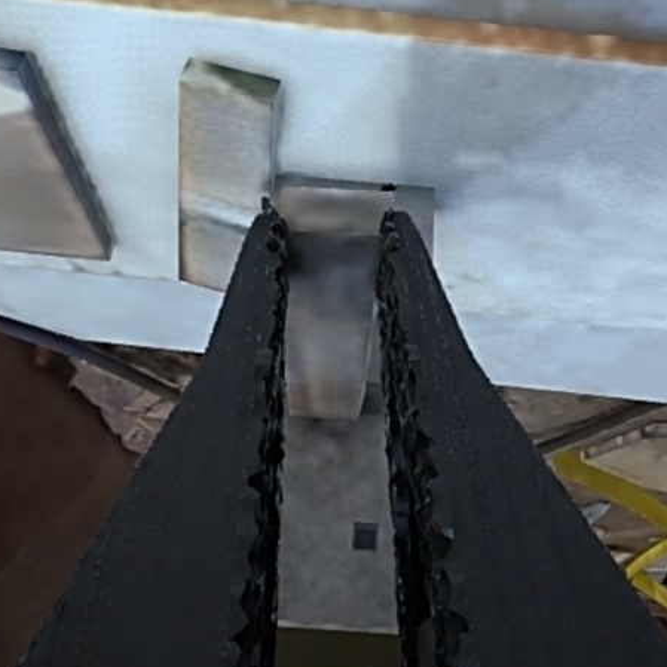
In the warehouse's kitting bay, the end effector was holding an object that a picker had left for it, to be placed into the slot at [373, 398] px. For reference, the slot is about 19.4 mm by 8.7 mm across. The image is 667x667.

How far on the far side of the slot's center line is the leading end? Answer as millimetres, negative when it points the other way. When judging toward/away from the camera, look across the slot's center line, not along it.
-3
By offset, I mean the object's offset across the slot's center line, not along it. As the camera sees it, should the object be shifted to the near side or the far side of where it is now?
the far side
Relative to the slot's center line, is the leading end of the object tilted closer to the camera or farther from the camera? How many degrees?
Farther, 0.7°
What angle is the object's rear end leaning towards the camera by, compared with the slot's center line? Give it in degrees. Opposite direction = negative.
0.7
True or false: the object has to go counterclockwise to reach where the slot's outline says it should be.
True.
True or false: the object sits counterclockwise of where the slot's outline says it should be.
False.
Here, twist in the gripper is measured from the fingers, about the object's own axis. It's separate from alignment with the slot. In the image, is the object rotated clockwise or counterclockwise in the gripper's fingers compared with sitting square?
clockwise
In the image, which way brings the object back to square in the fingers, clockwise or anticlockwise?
anticlockwise
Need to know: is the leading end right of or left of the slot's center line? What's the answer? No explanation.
Left
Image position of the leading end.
(327, 404)
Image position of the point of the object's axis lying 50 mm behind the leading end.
(328, 337)
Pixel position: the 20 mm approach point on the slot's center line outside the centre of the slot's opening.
(378, 373)
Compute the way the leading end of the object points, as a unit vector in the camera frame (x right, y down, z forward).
[-0.06, 0.53, 0.85]
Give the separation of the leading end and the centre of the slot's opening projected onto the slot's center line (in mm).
1 mm
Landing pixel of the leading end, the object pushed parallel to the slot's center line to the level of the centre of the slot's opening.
(327, 405)
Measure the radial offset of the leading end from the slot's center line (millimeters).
12 mm
